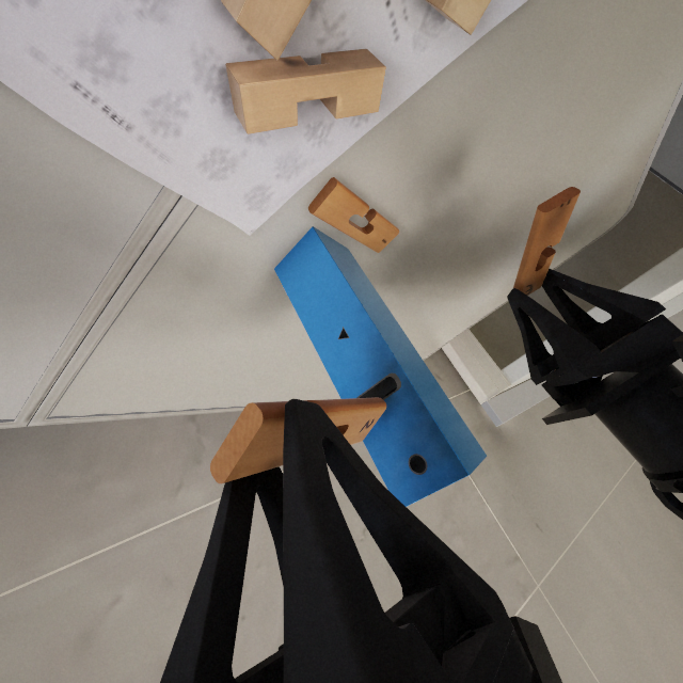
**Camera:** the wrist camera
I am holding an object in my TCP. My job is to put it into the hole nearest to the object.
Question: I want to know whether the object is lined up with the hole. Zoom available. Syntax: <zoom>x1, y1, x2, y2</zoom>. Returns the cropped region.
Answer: <zoom>200, 300, 450, 550</zoom>
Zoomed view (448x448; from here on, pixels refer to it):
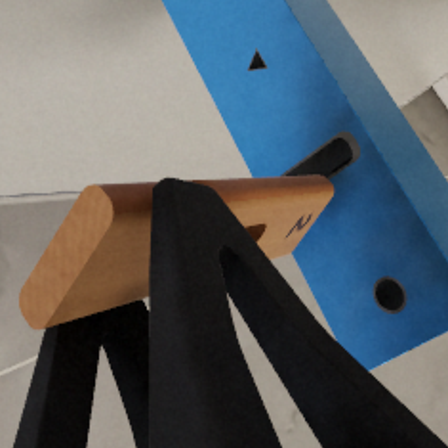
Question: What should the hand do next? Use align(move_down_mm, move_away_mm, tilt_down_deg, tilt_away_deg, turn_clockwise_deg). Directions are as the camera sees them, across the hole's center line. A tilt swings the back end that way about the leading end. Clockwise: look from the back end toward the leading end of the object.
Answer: align(-14.1, 3.5, 1, 3, 19)
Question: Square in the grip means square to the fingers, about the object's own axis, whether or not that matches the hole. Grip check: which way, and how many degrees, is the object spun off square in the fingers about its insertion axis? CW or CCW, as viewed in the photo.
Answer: CCW 21°
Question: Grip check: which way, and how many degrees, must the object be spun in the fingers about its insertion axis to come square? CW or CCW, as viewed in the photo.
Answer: CW 21°
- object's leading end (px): (301, 215)
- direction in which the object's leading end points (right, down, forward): [0.50, 0.13, 0.85]
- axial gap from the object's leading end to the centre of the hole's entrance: 22 mm
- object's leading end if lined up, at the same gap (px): (285, 170)
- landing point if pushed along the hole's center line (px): (333, 208)
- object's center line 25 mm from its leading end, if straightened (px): (256, 224)
